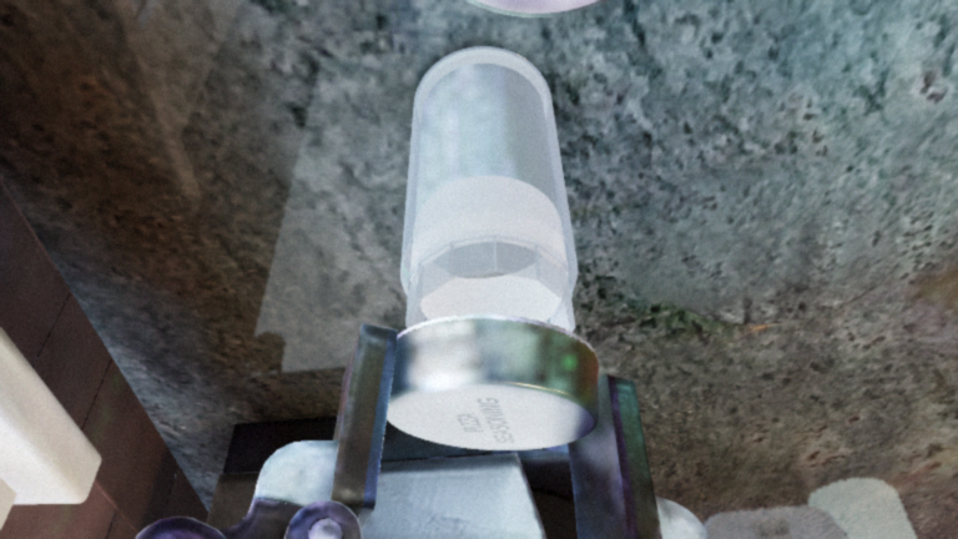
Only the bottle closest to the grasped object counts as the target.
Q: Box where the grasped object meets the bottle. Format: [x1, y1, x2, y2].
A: [330, 130, 700, 500]
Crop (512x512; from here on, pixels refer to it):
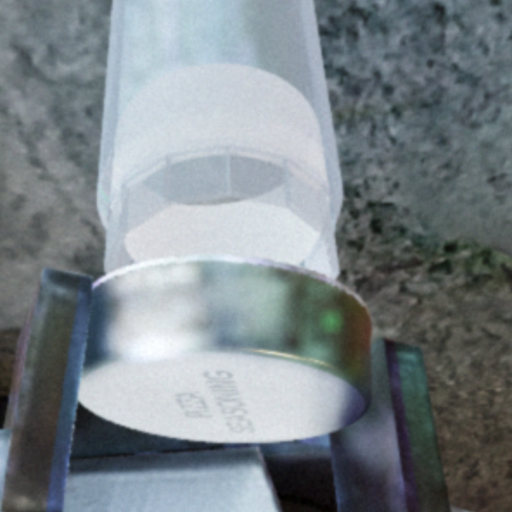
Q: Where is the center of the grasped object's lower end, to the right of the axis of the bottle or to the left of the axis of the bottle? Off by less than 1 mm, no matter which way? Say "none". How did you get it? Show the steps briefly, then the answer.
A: Leading end at [224, 316], bottle at [222, 270]
Gap along the axis ≈ 10.9 mm
Pushed straight on, it lands at [222, 262]
Its miss has a component of 0.4 px to the right
Scale that way ≈ 6.11 px/mm
Offset = 0.4 / 6.11 = 0.1 mm
So: none
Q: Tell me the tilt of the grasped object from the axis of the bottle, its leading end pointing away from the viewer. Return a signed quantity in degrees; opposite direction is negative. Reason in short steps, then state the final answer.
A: If it were straight, the grasped object would be seen about 54° from end-on
It's seen about 67° from end-on
Its rear end leans 67 - 54 = 13° away from the viewer, so its leading end points toward the viewer
So: -13
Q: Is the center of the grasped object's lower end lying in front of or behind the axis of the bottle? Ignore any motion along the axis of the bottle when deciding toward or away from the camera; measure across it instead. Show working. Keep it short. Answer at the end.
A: Leading end at [224, 316], bottle at [222, 270]
Gap along the axis ≈ 10.9 mm
Pushed straight on, it lands at [222, 262]
Its miss has a component of 8.4 px toward the viewer
Scale that way ≈ 3.81 px/mm
Offset = 8.4 / 3.81 = 2.2 mm
So: In front
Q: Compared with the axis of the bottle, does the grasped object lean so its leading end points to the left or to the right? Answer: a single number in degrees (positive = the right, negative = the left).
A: +5
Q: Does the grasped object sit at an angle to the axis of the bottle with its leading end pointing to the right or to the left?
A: Right
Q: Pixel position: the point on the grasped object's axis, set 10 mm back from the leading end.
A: [221, 378]
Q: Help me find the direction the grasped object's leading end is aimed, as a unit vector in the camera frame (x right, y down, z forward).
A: [0.06, -0.87, 0.50]
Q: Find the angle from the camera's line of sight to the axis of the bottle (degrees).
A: 52 degrees
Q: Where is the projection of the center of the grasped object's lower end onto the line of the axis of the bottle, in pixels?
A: [224, 324]
